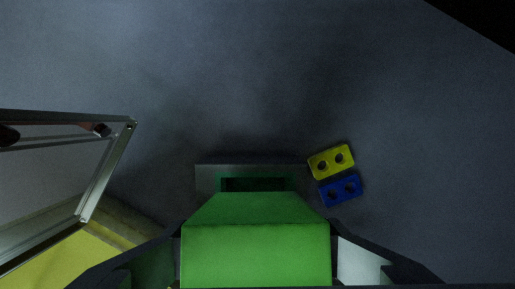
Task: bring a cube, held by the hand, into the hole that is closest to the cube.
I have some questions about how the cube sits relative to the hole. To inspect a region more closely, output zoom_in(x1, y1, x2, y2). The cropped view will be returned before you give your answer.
zoom_in(160, 79, 370, 289)
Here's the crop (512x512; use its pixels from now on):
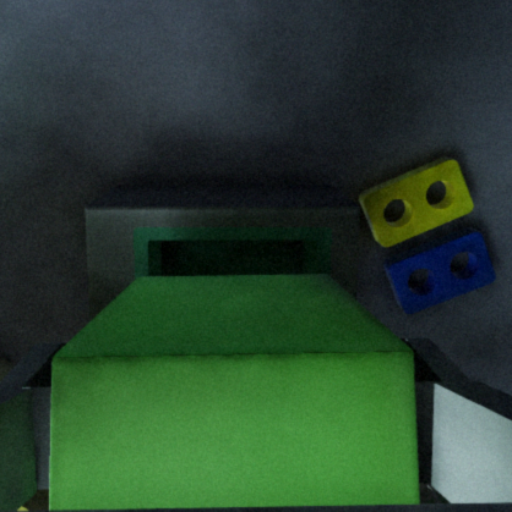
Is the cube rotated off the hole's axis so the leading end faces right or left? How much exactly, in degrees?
0 deg
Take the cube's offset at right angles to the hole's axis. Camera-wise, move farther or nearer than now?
Nearer
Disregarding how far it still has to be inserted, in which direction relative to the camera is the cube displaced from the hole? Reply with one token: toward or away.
away
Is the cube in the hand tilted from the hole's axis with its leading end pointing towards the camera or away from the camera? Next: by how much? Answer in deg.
11 deg away
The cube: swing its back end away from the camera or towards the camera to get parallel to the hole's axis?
away
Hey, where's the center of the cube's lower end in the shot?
(233,365)
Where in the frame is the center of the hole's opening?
(232,314)
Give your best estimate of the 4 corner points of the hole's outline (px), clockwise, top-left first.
(147,240), (317,239), (313,383), (151,385)
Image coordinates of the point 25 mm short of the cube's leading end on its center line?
(234,409)
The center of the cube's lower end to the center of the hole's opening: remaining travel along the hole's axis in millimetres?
24.4 mm
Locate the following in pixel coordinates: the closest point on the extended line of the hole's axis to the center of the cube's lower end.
(233,354)
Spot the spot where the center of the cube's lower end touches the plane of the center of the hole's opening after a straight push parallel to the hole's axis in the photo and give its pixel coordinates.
(233,323)
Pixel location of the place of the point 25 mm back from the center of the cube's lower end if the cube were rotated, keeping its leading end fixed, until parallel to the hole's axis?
(235,429)
